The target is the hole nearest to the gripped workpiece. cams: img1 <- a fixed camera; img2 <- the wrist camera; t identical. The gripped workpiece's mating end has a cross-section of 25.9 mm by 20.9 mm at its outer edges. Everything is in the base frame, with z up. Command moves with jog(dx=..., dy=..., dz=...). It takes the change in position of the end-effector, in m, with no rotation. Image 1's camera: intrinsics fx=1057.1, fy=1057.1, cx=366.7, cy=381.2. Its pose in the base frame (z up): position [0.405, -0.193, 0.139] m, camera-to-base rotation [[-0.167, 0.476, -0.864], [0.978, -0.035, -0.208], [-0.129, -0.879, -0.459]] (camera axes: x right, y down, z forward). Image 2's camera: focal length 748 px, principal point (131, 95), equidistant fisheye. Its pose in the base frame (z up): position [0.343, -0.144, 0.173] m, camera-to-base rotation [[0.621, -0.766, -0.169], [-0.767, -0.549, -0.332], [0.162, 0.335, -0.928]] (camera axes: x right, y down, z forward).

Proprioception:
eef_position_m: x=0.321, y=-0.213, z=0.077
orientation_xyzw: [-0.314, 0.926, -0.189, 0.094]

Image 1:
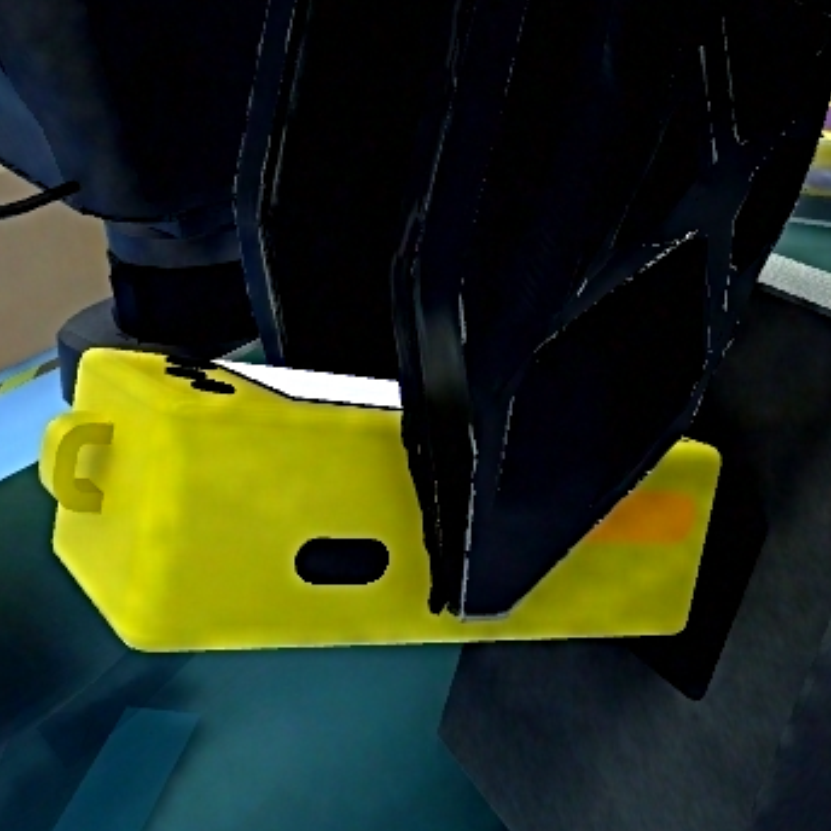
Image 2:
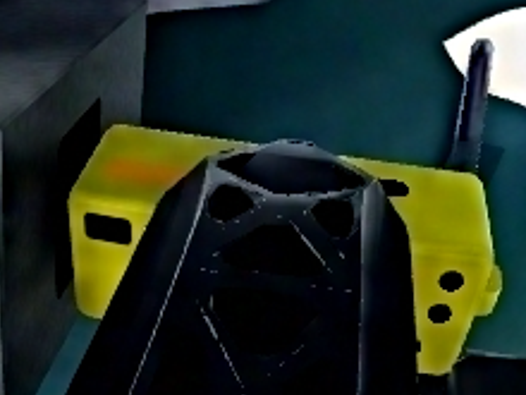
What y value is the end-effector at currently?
-0.213
